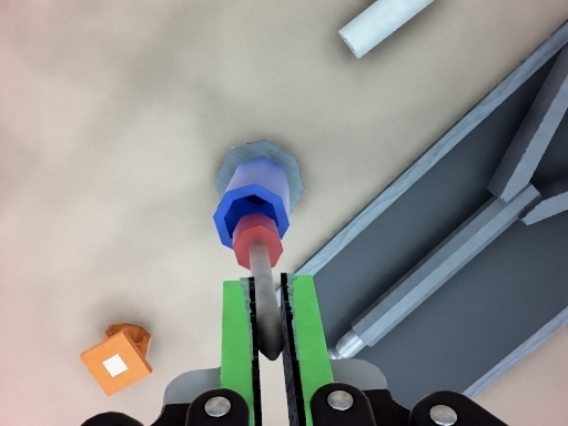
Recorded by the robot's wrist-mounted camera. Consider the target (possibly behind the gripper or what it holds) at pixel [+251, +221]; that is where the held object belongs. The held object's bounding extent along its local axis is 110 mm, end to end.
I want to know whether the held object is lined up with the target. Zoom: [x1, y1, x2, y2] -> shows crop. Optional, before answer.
[150, 150, 310, 310]
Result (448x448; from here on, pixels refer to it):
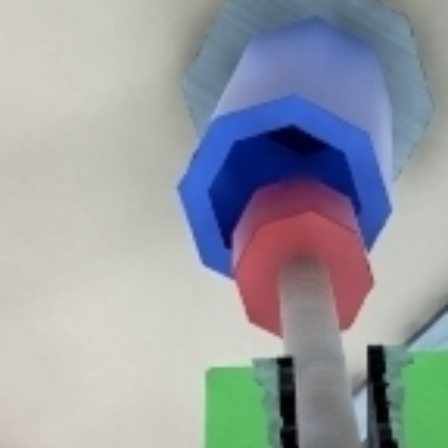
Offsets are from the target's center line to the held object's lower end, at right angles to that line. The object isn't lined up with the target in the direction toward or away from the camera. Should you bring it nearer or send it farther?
Nearer
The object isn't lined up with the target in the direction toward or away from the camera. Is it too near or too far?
Too far
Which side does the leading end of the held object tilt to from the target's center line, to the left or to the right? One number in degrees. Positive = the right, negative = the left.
-5
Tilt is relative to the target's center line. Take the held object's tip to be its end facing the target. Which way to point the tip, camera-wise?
Toward the camera.
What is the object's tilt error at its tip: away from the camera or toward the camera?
The tip is off by 2° away from the camera.
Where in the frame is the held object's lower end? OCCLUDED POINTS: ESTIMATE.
[298, 238]
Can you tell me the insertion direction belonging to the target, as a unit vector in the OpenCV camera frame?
[0.01, -0.24, 0.97]
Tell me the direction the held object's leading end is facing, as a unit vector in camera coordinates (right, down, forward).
[-0.08, -0.22, 0.97]
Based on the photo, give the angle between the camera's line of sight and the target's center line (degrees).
15°
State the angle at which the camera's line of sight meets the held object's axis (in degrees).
15°
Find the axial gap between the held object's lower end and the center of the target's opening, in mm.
3.8 mm
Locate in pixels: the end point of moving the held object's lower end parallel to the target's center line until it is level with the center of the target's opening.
[299, 231]
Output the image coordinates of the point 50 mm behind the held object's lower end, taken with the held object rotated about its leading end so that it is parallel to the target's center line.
[277, 355]
